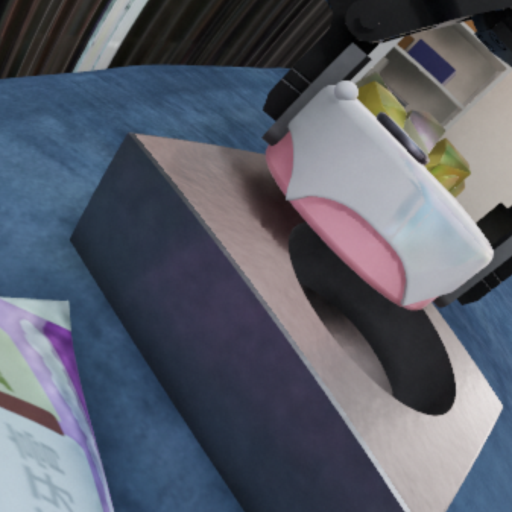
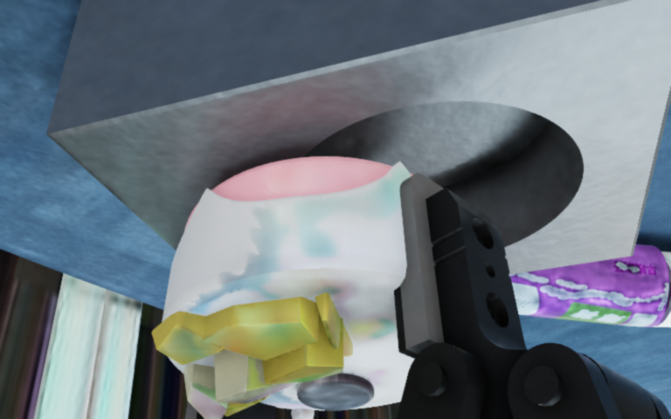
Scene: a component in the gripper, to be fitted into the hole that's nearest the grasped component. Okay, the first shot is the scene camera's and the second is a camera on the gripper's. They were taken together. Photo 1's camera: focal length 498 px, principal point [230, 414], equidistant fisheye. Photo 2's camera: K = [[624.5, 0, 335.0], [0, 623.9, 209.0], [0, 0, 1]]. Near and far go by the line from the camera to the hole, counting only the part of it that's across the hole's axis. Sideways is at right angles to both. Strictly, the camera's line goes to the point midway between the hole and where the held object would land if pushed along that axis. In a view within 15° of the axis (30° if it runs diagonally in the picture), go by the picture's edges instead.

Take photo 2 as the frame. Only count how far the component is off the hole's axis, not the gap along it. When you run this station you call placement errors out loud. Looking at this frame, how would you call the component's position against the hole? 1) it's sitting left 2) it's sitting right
1
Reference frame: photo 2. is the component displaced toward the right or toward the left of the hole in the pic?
toward the left
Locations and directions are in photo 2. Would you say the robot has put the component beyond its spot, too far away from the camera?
Yes
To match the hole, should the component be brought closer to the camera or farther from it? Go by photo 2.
Closer
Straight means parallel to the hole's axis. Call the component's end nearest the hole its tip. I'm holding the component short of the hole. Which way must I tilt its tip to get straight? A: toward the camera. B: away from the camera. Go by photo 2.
A
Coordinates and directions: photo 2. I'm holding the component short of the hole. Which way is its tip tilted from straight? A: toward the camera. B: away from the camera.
B
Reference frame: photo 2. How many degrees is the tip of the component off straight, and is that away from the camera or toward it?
5.3°, away from the camera
